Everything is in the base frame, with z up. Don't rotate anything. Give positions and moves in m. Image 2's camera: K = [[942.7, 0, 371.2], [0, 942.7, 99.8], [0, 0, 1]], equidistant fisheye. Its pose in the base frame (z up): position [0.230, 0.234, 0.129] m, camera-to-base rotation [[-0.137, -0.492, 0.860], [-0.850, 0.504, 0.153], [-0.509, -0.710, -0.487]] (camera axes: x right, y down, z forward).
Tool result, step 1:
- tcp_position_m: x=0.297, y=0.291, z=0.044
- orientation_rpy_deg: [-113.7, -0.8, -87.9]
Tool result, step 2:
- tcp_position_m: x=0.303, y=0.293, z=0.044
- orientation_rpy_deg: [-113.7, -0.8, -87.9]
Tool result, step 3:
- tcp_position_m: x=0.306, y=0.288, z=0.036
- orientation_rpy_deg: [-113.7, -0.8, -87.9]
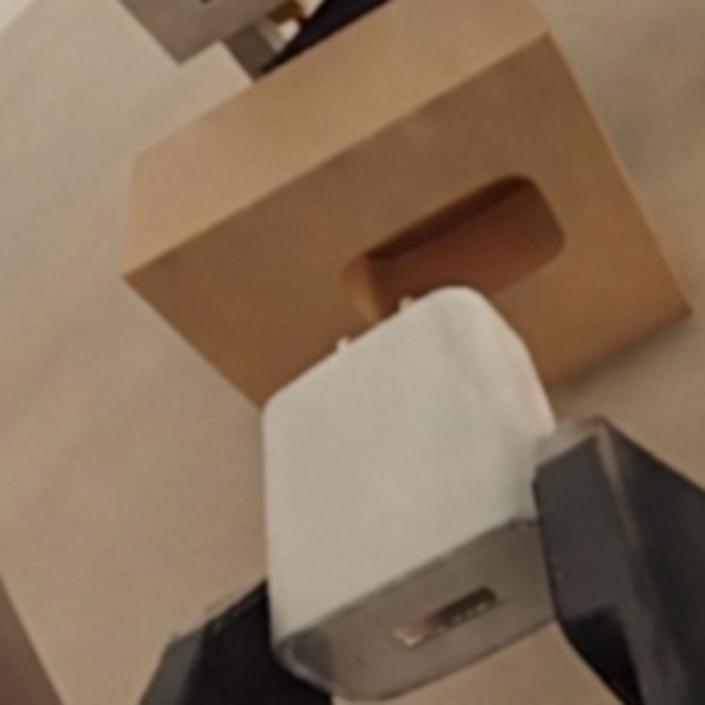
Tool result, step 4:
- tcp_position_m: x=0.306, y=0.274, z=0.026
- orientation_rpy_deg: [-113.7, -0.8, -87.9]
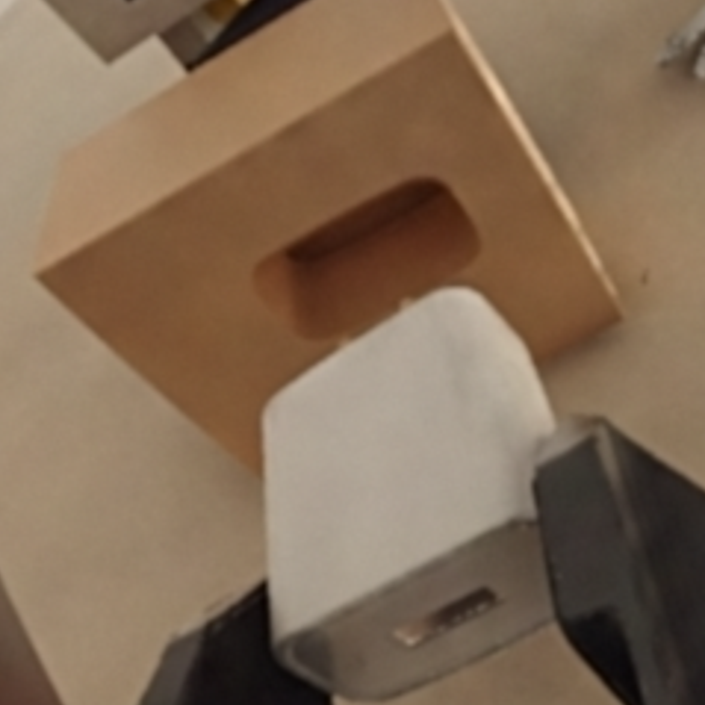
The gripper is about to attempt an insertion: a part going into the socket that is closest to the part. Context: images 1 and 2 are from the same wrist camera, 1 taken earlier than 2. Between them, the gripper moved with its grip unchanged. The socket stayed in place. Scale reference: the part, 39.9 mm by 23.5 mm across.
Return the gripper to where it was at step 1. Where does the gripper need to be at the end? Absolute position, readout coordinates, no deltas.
x=0.297, y=0.291, z=0.044
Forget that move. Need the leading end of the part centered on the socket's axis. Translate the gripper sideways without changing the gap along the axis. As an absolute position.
x=0.306, y=0.276, z=0.021
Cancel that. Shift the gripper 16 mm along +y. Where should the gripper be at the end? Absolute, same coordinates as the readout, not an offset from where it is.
x=0.306, y=0.290, z=0.026
